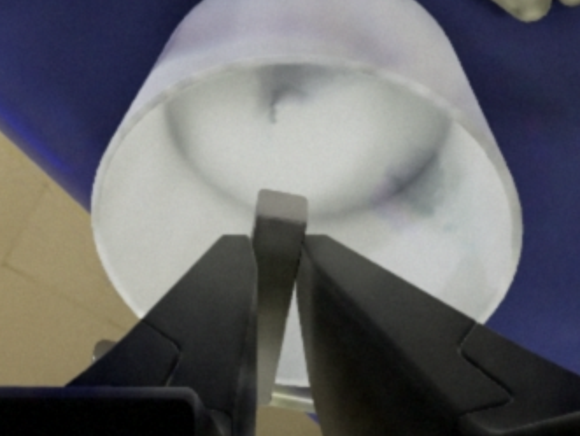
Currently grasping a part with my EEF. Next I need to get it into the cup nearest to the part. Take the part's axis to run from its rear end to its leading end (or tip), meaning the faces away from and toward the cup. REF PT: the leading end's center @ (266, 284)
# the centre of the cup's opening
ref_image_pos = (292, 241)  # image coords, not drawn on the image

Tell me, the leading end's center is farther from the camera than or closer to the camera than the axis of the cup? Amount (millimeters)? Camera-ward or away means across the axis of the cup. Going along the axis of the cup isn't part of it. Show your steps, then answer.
Leading end at (266, 284), cup at (292, 241)
Gap along the axis ≈ 8.8 mm
Pushed straight in, it lands at (269, 244)
Its miss has a component of 5.5 px farther from the camera
Scale that way ≈ 4.83 px/mm
Offset = 5.5 / 4.83 = 1.1 mm
Answer: Farther, 1.1 mm

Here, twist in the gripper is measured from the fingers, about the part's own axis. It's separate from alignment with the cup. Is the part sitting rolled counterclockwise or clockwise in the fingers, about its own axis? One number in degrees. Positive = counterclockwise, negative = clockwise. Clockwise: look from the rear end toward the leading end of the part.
-8

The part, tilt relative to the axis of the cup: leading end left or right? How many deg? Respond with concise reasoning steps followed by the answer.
Leading end at (266, 284)
10 mm back along its center line: (262, 330)
If it were straight, that would be at (261, 336)
The difference has a component of 0.4 px right
At about 7.33 px/mm, that's 0.4 / 7.33 = 0.1 mm
Its rear end leans asin(0.1 / 10) = 1° that way, so its leading end points left
Answer: Left, 1°

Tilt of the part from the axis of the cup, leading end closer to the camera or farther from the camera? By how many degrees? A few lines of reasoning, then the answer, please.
If it were straight, the part would be seen about 44° from end-on
It's seen about 38° from end-on
Its rear end leans 44 - 38 = 6° closer to the camera, so its leading end points farther from the camera
Answer: Farther, 6°
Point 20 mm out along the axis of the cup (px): (287, 340)
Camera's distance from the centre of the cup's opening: 12.3 cm
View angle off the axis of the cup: 41°
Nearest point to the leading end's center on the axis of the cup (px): (290, 281)
